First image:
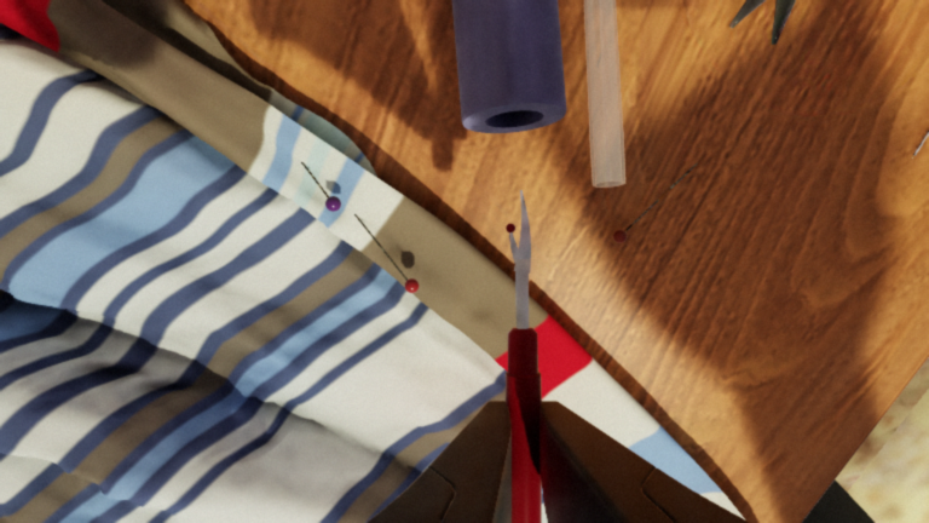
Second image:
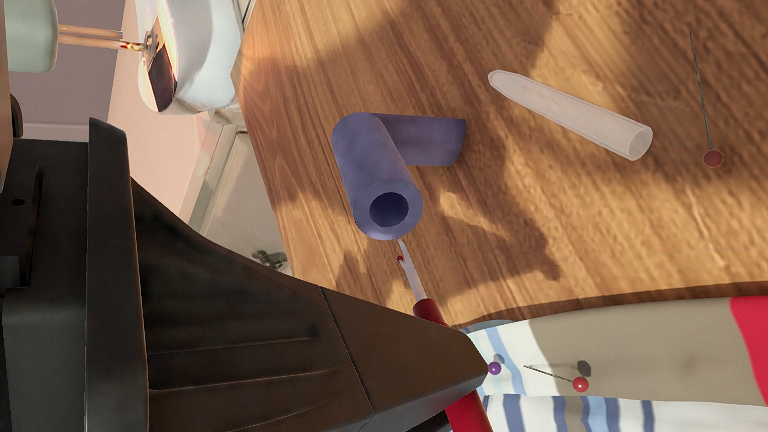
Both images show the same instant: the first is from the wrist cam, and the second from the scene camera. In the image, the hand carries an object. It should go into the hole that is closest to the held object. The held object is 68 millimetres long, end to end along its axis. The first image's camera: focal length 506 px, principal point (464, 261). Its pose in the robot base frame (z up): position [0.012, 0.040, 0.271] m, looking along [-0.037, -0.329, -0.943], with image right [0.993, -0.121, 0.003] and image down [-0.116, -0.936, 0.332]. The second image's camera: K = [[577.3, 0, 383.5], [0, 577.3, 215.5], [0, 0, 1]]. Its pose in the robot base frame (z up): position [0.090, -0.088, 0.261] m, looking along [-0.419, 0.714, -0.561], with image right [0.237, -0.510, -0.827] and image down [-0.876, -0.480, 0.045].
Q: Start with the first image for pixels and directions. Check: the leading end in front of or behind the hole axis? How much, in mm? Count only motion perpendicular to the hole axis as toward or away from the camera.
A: 0.9 mm in front
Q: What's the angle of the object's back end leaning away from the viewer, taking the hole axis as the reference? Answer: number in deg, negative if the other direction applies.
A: 2
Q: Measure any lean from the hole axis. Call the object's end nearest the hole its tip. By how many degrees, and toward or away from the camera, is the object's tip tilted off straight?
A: 2 degrees, toward the camera.
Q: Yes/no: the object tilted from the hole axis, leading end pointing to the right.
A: Yes
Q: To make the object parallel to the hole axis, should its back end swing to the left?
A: No
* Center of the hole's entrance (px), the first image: (513, 119)
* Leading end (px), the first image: (522, 190)
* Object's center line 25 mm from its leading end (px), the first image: (523, 315)
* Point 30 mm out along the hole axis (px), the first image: (525, 268)
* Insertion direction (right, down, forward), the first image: [-0.08, -1.00, 0.00]
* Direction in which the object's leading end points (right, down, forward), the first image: [-0.01, -1.00, -0.03]
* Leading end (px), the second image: (396, 234)
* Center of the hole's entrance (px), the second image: (389, 210)
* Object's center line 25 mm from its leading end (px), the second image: (421, 296)
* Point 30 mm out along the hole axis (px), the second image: (413, 269)
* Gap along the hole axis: 14.4 mm
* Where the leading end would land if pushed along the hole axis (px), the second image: (386, 208)
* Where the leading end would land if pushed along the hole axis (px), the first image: (516, 118)
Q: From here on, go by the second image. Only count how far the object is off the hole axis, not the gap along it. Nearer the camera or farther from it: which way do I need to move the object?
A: Farther from it.
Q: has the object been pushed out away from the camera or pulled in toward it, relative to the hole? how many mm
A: pulled in toward the camera, 0.9 mm
